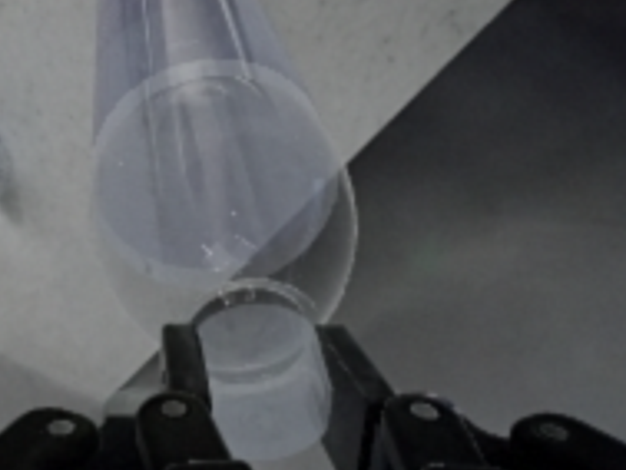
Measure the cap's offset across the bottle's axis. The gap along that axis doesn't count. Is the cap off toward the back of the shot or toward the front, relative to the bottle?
Toward the back
